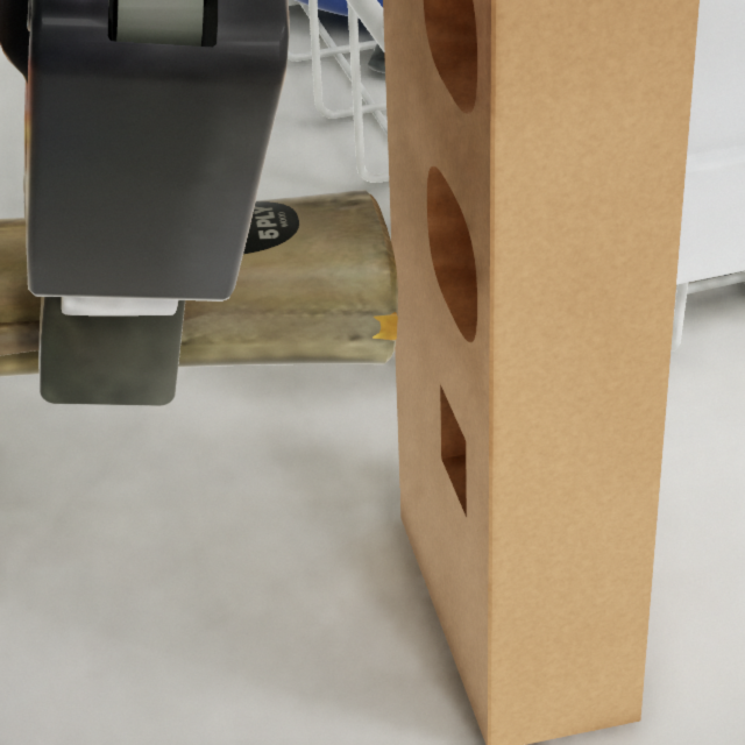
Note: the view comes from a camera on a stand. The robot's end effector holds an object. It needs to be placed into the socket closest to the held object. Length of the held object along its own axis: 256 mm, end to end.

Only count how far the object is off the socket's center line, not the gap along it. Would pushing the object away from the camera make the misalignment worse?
No
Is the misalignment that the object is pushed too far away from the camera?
No
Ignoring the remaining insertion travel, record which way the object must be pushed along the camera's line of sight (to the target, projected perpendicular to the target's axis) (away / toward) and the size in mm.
Away, 3.3 mm
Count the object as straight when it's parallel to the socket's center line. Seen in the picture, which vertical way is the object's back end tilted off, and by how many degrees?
Up, 6.4°
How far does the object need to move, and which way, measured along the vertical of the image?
2.1 mm toward the top
